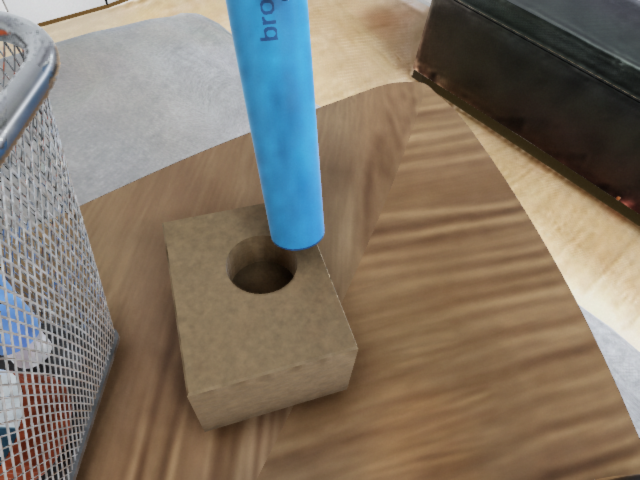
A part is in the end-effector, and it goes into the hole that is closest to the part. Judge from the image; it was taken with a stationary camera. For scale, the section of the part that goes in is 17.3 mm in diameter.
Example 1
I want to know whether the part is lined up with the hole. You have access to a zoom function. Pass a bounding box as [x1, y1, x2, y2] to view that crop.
[220, 50, 530, 360]
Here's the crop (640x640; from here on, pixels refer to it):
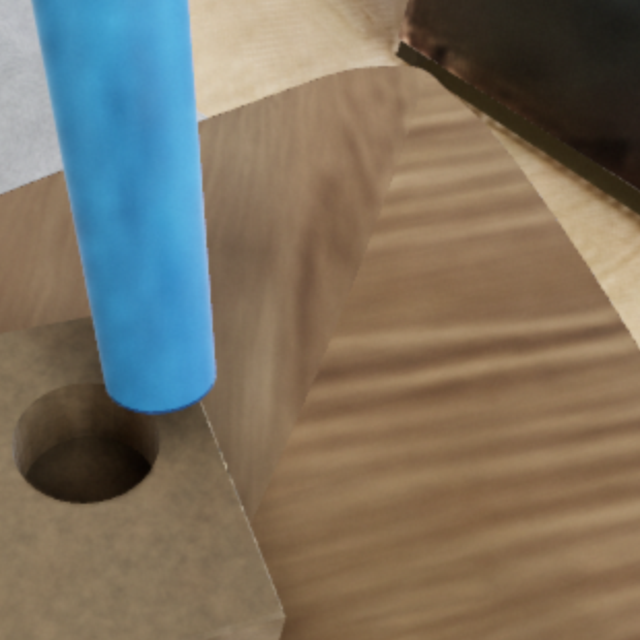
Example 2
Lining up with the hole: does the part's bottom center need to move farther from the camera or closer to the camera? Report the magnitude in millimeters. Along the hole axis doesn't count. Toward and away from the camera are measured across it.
Closer, 6.2 mm
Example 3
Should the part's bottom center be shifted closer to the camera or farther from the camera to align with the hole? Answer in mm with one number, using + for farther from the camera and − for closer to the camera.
-6.2
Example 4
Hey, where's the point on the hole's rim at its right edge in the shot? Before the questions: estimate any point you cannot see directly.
(160, 438)
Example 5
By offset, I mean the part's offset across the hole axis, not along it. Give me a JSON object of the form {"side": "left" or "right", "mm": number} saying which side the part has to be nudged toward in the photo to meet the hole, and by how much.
{"side": "left", "mm": 11.7}
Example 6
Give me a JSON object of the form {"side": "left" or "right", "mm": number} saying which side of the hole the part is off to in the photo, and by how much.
{"side": "right", "mm": 11.7}
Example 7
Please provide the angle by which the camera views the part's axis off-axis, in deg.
52°
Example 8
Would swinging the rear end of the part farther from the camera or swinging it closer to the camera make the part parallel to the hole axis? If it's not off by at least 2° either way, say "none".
Closer
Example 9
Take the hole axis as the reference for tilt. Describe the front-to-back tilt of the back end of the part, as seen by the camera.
Leaning away from the camera
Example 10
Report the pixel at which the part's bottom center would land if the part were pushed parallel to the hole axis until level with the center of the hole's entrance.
(159, 406)
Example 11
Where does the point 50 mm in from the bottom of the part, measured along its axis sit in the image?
(117, 55)
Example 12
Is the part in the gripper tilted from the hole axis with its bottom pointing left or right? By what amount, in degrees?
Right, 6°
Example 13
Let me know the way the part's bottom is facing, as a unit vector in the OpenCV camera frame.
[0.07, 0.77, 0.64]
